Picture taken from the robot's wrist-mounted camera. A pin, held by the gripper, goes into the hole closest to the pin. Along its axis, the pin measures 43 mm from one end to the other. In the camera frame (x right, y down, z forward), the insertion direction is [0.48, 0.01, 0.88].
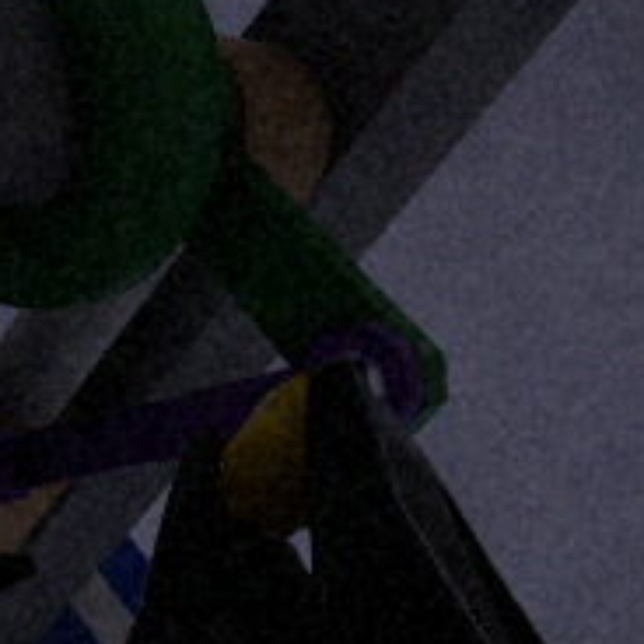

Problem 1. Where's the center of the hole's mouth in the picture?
(352, 386)
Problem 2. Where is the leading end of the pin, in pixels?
(347, 367)
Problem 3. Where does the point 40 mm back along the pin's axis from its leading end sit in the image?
(279, 475)
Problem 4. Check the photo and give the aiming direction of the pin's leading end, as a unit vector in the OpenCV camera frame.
[0.20, -0.23, 0.95]
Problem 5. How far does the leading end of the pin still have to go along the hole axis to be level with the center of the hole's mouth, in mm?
2.3 mm
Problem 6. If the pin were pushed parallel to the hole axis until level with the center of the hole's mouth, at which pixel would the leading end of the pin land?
(355, 366)
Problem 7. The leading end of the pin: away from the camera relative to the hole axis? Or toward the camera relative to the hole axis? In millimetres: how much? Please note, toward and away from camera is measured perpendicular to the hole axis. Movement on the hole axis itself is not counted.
toward, 1.0 mm
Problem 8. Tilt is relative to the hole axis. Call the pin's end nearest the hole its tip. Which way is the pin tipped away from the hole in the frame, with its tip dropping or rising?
rising
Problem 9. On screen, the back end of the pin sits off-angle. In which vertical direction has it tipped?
Down
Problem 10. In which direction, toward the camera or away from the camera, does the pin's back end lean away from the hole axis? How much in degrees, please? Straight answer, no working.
toward, 13°
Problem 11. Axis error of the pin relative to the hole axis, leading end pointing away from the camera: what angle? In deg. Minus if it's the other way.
13
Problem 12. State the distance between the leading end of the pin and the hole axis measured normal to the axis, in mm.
3.0 mm
